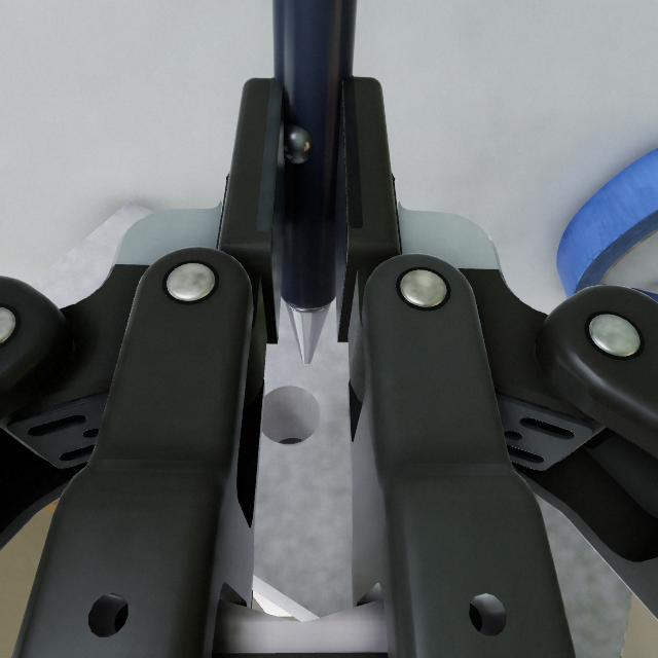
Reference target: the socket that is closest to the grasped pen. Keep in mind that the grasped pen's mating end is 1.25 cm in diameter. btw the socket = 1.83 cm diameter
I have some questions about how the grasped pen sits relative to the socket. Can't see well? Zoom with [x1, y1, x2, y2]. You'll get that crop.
[90, 170, 450, 530]
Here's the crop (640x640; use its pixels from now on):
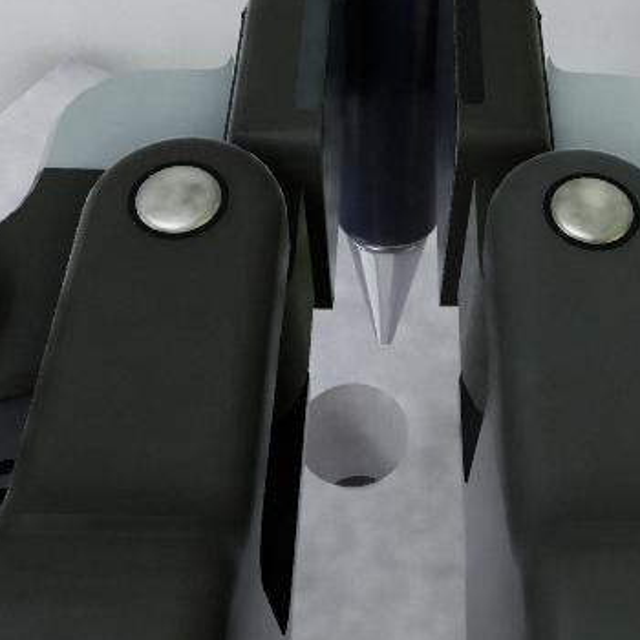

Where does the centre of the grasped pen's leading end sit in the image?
[384, 342]

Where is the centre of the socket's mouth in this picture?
[352, 433]

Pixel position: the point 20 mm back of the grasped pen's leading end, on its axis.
[387, 219]

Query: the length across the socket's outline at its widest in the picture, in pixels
114

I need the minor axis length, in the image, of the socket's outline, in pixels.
103

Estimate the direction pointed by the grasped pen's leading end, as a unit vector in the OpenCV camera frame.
[-0.04, 0.77, 0.63]

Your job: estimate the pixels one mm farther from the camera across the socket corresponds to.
5.7

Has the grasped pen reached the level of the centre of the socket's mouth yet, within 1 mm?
no

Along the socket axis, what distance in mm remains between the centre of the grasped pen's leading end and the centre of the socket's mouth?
29.9 mm

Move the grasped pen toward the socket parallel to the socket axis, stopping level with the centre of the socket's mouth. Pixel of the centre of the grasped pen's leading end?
[384, 437]

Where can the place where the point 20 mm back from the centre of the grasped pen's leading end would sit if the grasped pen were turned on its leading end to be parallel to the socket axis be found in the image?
[384, 252]

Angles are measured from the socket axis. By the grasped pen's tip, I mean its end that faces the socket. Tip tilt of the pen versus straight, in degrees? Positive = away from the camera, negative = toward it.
-16°

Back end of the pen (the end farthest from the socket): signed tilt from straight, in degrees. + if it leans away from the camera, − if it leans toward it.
16°

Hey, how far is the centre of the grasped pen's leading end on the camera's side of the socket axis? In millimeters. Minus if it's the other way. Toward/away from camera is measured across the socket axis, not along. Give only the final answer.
1.0

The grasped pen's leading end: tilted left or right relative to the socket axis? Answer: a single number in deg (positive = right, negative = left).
-2

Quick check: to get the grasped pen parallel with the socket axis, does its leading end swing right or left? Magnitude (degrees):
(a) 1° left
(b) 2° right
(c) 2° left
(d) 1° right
b

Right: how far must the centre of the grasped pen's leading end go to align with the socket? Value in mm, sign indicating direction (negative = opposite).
-5.1

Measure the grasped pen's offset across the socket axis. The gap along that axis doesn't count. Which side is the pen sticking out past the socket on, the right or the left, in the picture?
right

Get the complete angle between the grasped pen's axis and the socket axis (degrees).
16

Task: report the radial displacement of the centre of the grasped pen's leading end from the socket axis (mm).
5.2
